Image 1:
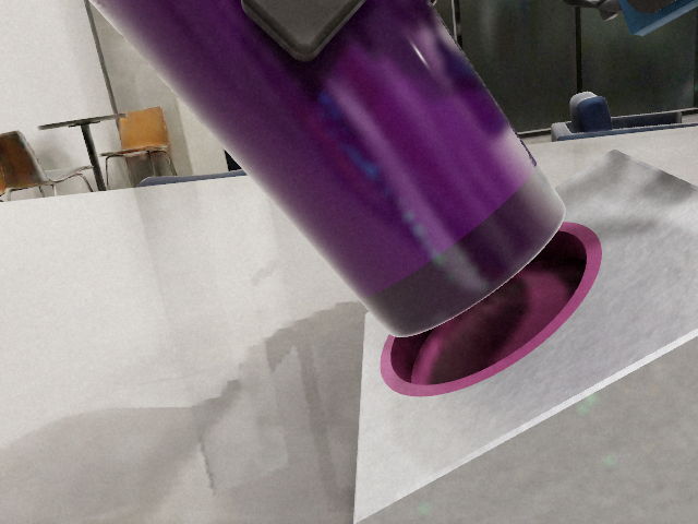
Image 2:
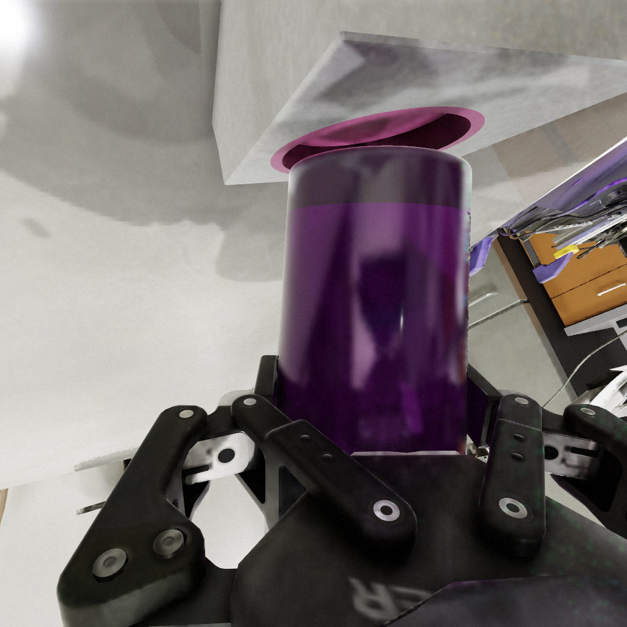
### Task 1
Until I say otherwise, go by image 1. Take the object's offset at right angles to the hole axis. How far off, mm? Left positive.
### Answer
-4.2 mm
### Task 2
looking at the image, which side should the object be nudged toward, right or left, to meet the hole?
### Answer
left
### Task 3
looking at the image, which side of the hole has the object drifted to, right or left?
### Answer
right
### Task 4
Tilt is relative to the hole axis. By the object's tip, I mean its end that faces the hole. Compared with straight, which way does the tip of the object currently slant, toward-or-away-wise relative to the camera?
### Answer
Toward the camera
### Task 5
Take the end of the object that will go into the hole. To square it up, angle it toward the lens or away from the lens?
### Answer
Away from the lens
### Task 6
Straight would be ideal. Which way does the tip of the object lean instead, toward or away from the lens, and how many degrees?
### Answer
Toward the lens, 10°
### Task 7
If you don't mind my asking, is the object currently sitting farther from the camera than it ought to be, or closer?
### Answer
farther
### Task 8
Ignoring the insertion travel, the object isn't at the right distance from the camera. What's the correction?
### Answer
Bring it closer to the camera.
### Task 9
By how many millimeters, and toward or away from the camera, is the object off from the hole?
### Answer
1.1 mm away from the camera.
